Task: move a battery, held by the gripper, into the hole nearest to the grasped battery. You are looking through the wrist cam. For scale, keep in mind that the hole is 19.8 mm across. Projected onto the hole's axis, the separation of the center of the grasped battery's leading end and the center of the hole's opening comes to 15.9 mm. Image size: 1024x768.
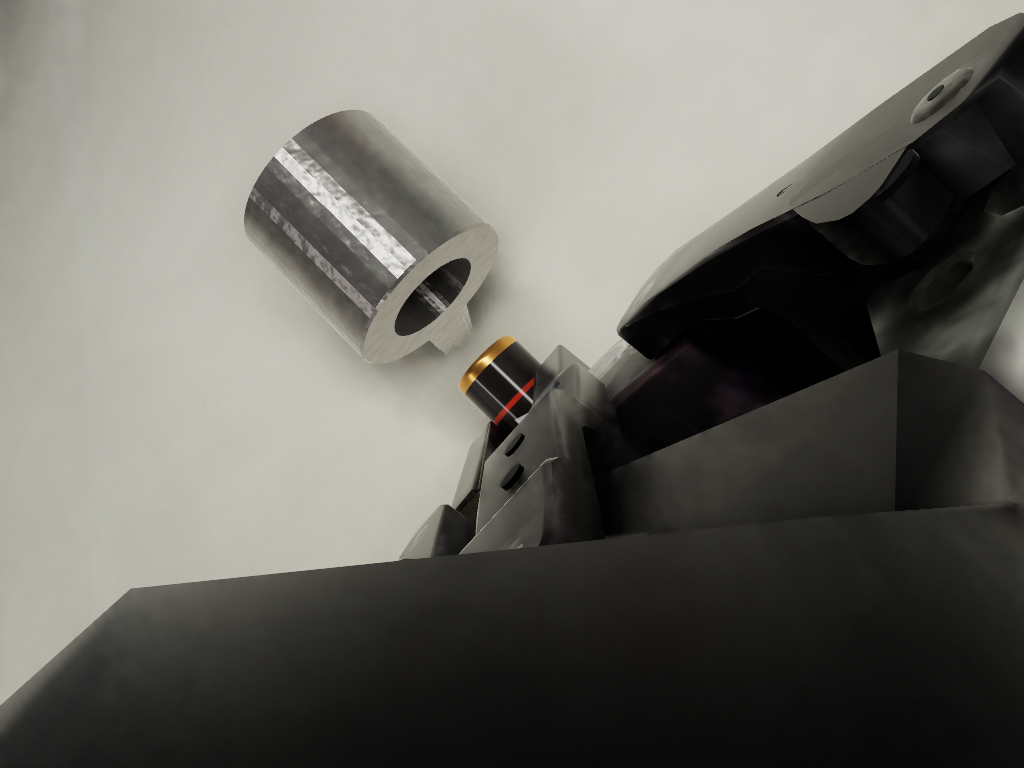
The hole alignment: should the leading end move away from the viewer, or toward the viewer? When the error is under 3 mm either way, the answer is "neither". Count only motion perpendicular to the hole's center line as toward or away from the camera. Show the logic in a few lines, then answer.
Leading end at (482, 359), hole at (433, 297)
Gap along the axis ≈ 15.9 mm
Pushed straight in, it lands at (423, 302)
Its miss has a component of 3.7 px toward the viewer
Scale that way ≈ 1.86 px/mm
Offset = 3.7 / 1.86 = 2.0 mm
=> neither
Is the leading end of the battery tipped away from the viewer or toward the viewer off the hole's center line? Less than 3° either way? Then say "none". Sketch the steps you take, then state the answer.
Leading end at (482, 359)
10 mm back along its center line: (521, 397)
If it were straight, that would be at (520, 397)
The difference has a component of 1.5 px away from the viewer
At about 1.14 px/mm, that's 1.5 / 1.14 = 1.3 mm
Its tail end leans asin(1.3 / 10) = 7° that way, so its leading end points toward the viewer
=> Toward
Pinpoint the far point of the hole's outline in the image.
(445, 310)
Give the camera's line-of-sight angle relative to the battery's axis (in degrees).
82°
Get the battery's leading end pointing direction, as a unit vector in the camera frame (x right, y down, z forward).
[-0.71, -0.69, 0.10]
